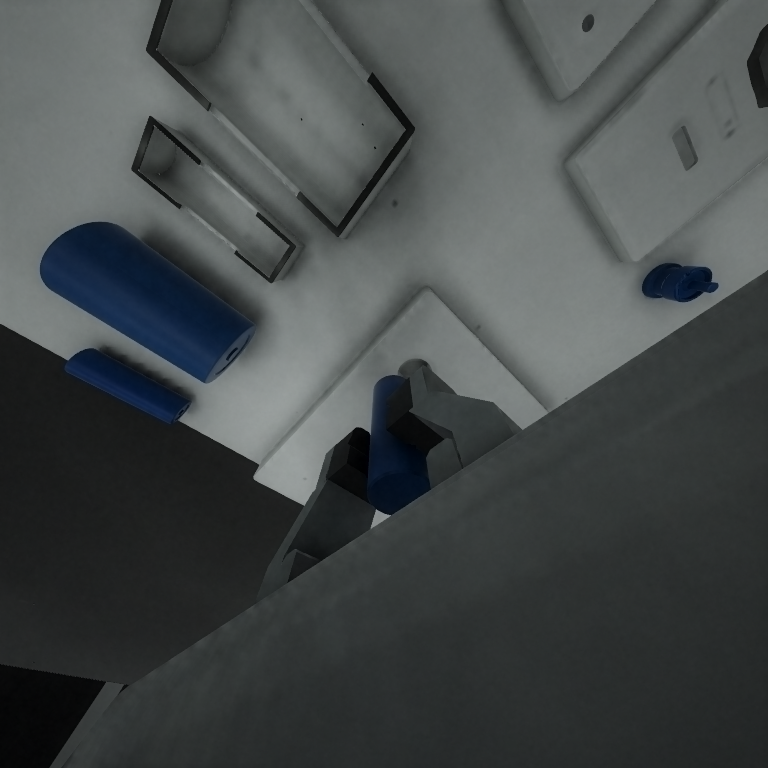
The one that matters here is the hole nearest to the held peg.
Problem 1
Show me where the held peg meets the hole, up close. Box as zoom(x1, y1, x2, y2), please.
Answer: zoom(270, 300, 510, 540)
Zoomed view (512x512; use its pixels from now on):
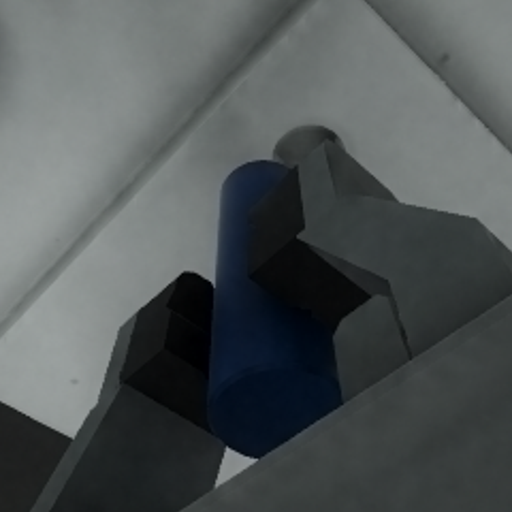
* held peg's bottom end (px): [262, 196]
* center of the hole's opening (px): [309, 159]
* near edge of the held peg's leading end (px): [254, 159]
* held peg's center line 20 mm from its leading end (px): [266, 259]
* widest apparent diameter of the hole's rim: 74 px
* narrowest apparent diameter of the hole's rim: 65 px
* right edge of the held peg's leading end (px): [304, 190]
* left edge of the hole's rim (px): [272, 165]
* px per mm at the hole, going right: 4.4
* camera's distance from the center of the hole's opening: 12.5 cm
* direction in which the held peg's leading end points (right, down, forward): [-0.01, -0.47, 0.88]
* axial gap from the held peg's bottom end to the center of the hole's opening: 0.0209 m
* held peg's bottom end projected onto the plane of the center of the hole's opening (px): [258, 150]
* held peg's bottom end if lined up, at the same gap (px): [321, 207]
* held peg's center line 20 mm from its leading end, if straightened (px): [266, 260]
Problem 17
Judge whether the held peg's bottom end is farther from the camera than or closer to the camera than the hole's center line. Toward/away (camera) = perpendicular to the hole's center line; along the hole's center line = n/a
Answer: closer
